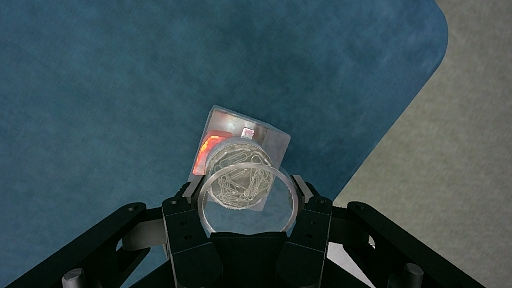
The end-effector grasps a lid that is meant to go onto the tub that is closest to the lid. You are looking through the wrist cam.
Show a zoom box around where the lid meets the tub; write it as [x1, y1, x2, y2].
[210, 110, 370, 270]
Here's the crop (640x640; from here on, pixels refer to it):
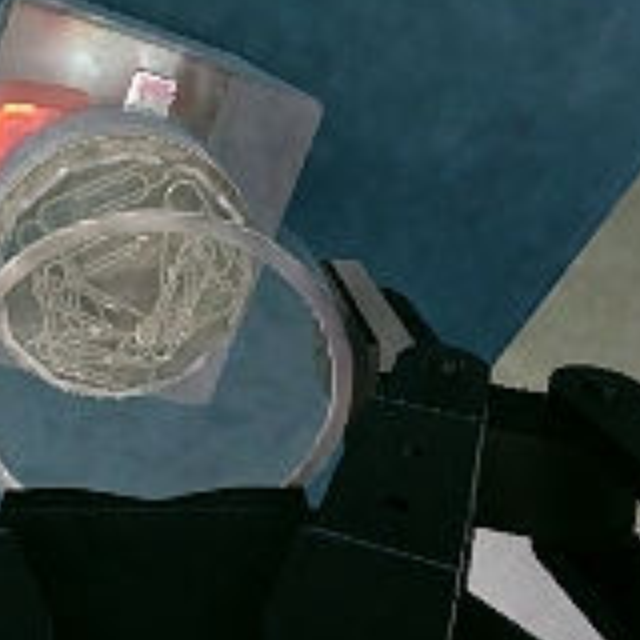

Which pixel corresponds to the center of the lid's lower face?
(153,348)

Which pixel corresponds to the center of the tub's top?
(125,279)

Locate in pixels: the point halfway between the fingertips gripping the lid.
(153,314)

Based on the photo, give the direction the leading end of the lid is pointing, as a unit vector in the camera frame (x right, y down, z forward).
[-0.03, -0.35, 0.94]

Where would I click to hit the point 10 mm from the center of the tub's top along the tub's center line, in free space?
(131,299)

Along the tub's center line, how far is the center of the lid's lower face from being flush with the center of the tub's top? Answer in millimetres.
35.7 mm

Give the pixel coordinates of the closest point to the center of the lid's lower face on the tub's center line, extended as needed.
(152,364)

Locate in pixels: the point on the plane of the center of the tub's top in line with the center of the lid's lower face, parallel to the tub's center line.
(126,266)

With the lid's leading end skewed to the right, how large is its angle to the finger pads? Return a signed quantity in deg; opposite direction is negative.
0

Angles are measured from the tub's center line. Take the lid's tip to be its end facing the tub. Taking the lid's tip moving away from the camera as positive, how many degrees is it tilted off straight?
-4°

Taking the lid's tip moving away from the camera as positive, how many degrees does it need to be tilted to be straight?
4°

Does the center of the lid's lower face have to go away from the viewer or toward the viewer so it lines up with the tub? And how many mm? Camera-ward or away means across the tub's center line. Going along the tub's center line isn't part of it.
away, 2.6 mm

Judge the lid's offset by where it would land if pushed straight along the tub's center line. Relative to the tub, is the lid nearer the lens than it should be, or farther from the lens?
Nearer

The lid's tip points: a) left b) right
b

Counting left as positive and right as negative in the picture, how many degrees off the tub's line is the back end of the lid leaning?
10°
